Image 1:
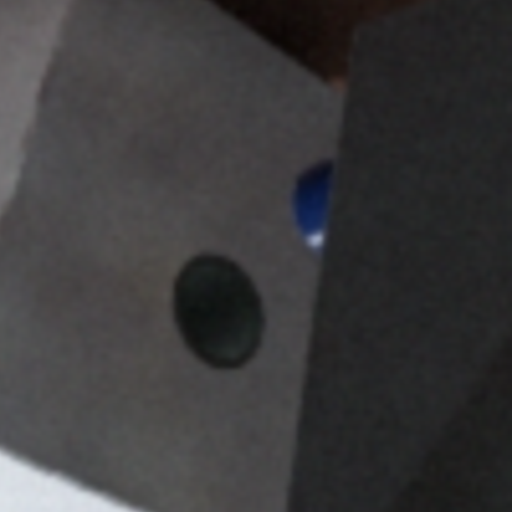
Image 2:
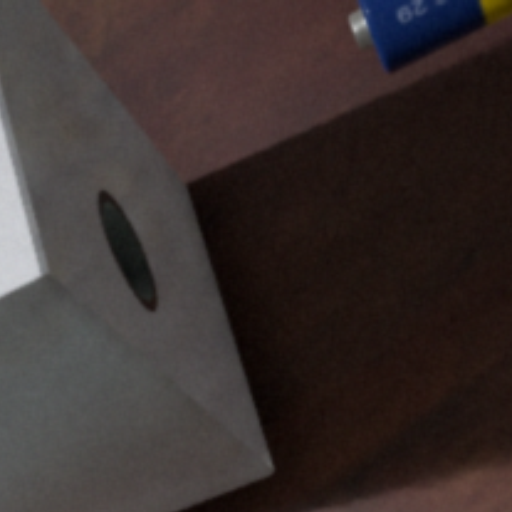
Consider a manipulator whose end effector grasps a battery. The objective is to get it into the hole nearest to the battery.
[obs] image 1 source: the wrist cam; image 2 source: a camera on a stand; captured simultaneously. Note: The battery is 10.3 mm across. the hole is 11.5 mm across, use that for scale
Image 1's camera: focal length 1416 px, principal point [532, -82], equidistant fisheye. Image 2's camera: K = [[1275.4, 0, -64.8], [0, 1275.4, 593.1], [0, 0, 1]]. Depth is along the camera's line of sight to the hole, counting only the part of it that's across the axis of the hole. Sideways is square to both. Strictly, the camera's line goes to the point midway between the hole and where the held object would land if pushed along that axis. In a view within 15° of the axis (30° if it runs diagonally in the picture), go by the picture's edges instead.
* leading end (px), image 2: [354, 34]
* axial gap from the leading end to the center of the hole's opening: 28.4 mm
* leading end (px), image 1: [318, 217]
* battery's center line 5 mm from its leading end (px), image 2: [403, 8]
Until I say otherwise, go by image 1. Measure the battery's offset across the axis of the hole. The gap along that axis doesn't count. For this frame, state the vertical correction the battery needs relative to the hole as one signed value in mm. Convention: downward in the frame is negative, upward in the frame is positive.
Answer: -6.1 mm
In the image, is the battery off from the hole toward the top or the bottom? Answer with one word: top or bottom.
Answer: top
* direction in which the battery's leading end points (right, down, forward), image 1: [-0.78, 0.40, 0.49]
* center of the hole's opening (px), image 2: [128, 251]
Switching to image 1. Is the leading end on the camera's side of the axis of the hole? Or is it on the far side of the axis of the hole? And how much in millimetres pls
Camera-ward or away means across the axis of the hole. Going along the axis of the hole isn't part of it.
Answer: camera's side, 8.6 mm
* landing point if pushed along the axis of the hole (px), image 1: [149, 279]
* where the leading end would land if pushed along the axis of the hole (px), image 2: [102, 168]
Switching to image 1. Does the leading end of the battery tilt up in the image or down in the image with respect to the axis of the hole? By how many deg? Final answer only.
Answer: down, 1°
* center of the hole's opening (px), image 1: [219, 311]
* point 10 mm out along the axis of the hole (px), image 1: [275, 293]
